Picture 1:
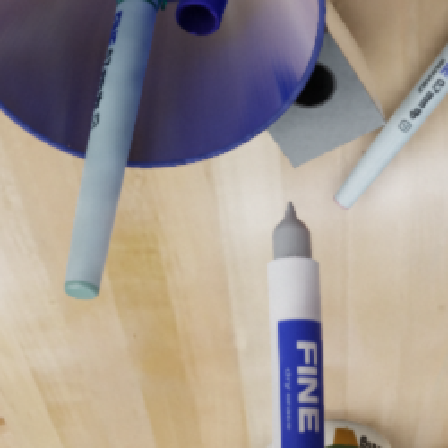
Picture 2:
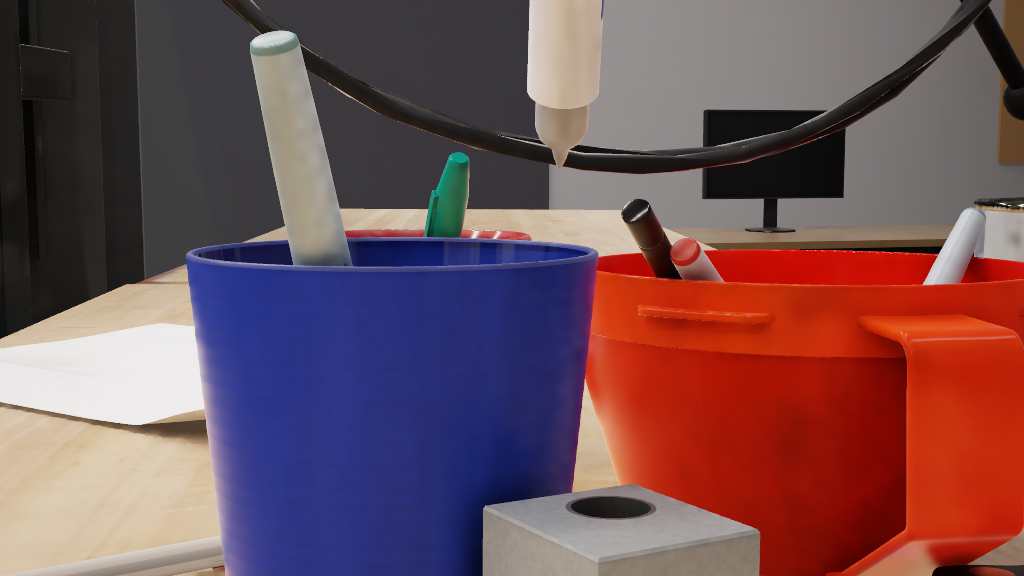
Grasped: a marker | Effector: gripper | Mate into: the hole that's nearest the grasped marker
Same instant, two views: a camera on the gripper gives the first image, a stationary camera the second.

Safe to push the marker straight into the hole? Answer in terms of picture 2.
No. Tilt the marker's tail end 2.1 degrees left and 33.6 degrees away from the camera, pivoting on its leading end. Shift the marker 9.4 mm right and 1.0 mm away from the camera. Then push it straight in.
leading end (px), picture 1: (289, 202)
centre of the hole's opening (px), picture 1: (308, 84)
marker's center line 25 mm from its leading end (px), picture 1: (294, 308)
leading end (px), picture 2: (559, 166)
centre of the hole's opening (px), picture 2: (610, 507)
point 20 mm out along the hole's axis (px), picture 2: (612, 393)
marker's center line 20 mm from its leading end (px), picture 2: (563, 62)
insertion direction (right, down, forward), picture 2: [-0.01, 0.99, 0.10]
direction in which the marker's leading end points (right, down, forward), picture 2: [-0.01, 0.77, 0.64]
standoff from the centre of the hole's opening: 58.9 mm
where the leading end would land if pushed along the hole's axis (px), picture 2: (556, 507)
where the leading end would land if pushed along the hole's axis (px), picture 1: (275, 86)
